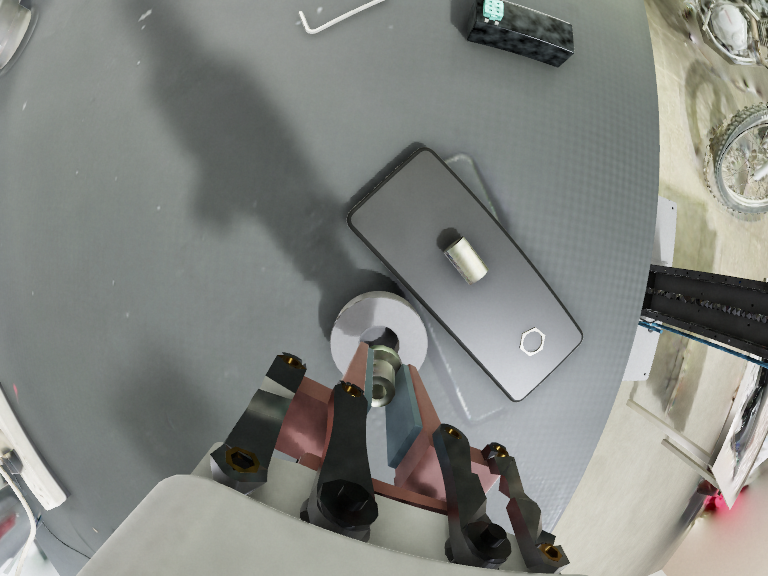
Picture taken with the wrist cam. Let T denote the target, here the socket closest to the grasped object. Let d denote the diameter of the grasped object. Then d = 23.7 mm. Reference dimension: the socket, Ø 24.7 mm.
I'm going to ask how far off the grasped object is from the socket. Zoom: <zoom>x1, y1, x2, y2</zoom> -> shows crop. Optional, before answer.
<zoom>320, 270, 430, 380</zoom>
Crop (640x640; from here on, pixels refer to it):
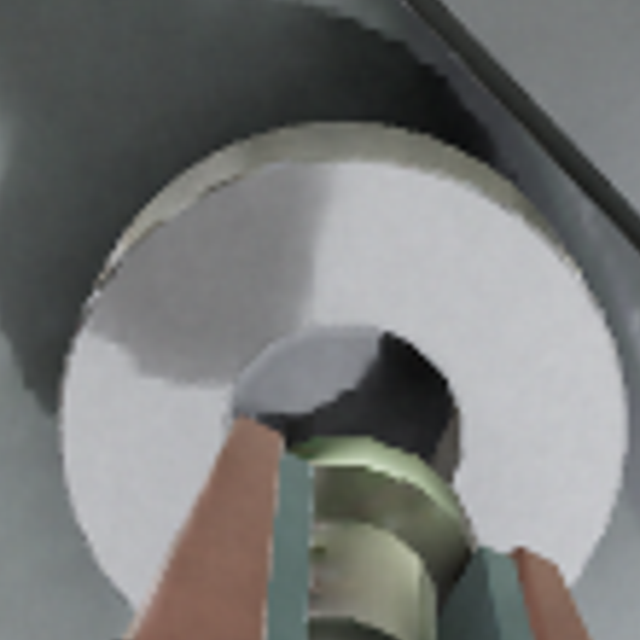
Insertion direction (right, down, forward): [-0.02, -0.14, 0.99]
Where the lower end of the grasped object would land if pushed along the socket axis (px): (340, 453)

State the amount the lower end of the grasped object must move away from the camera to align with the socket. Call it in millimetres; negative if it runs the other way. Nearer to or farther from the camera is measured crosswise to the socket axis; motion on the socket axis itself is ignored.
-1.5
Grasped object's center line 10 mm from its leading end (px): (339, 612)
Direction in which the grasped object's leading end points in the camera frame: [0.03, -0.19, 0.98]
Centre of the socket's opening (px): (342, 439)
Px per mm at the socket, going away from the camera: 9.2
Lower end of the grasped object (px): (344, 563)

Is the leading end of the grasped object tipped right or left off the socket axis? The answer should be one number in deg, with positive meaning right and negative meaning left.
+3
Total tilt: 4 degrees
